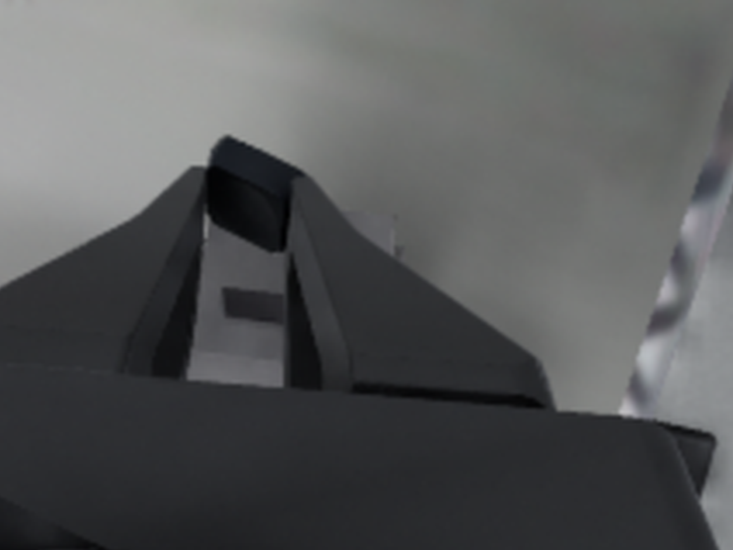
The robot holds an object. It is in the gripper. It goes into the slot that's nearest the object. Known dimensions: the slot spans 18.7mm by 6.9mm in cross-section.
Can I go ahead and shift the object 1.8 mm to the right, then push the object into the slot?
Not yet. Swing the object's tail end 5 deg to the left and 4 deg toward the viewer, pivoting on its leading end. Roll it 23 deg anticlockwise, as seen from its tail end. Then make that move, and guide it straight in.

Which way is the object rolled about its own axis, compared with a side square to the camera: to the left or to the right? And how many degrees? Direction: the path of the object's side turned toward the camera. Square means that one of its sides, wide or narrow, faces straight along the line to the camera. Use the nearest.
28 deg left

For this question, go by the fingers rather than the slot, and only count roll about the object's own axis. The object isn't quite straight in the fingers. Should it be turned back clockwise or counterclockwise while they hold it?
It should be turned back counterclockwise, 29 degrees.

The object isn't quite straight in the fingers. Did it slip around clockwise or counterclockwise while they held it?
It slipped around clockwise, 29 degrees.

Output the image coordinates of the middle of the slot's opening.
(264, 306)

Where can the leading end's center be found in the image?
(250, 232)

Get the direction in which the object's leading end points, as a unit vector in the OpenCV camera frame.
[-0.01, 0.66, 0.75]

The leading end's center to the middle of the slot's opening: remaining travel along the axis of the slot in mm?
26.9 mm
